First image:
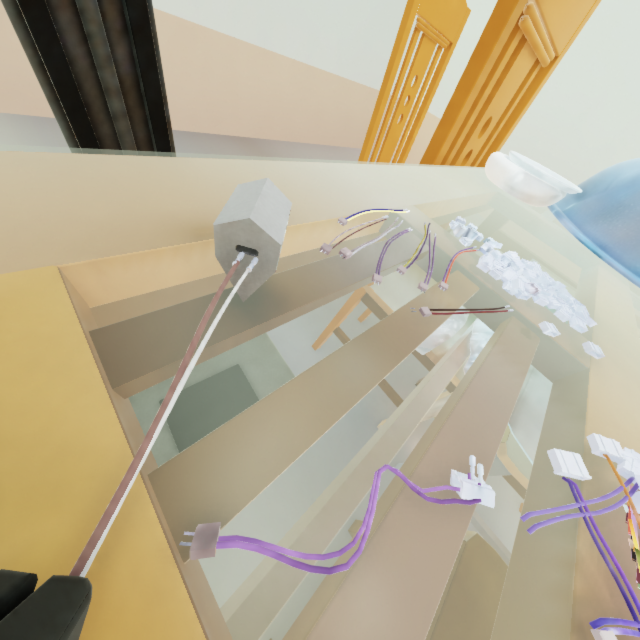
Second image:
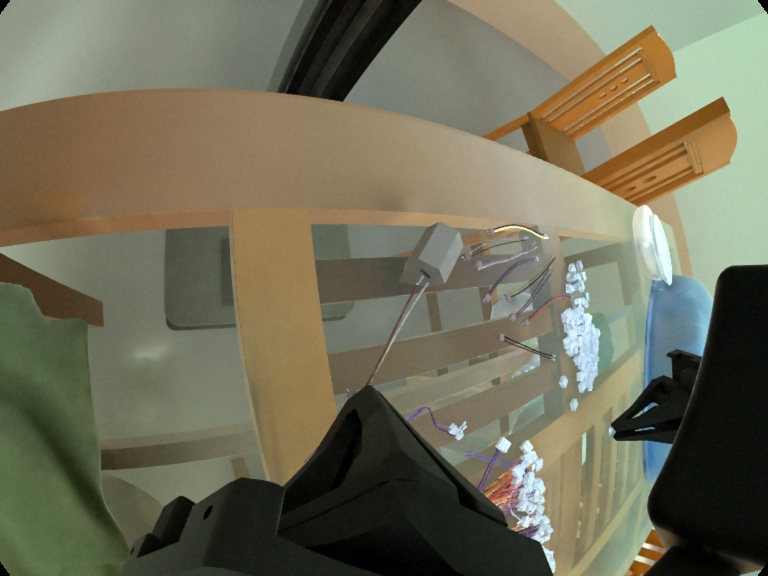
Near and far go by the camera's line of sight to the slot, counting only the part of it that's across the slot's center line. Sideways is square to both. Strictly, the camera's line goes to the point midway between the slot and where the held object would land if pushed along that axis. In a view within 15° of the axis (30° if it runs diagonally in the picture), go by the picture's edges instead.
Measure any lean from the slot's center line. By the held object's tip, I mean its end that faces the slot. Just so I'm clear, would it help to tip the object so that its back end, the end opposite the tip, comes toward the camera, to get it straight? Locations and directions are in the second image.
No

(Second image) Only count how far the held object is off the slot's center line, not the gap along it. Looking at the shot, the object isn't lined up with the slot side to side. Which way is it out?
Right

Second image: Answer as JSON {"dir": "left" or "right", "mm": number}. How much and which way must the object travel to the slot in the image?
{"dir": "left", "mm": 1.6}
